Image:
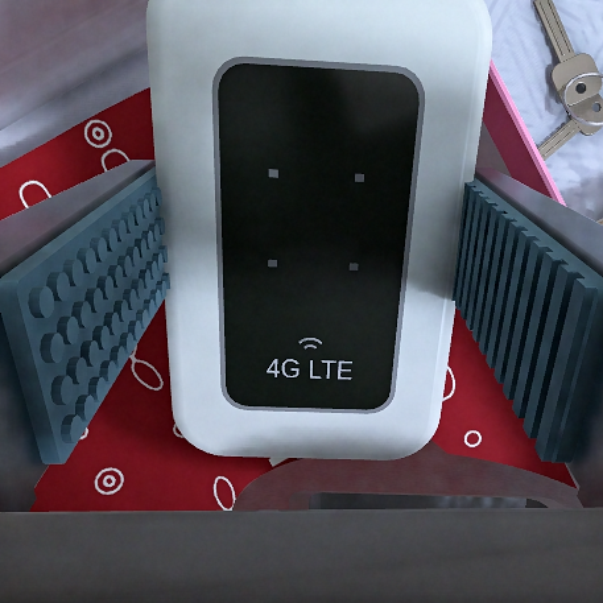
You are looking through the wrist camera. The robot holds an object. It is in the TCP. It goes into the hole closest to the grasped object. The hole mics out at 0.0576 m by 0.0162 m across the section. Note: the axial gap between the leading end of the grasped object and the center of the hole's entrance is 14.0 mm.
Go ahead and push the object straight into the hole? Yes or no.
No. Swing the object's tail end 16° to the far side, pivoting on its leading end. Move the object 29.7 mm right and 3.3 mm to the far side. Then slide it straight in.
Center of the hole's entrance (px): (432, 508)
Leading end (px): (306, 444)
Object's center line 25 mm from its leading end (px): (310, 343)
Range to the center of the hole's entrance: 13.6 cm
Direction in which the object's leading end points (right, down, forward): [-0.05, 0.93, 0.38]
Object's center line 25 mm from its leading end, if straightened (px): (311, 335)
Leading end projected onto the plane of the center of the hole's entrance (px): (303, 504)
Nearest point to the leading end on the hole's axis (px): (436, 450)
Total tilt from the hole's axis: 16°
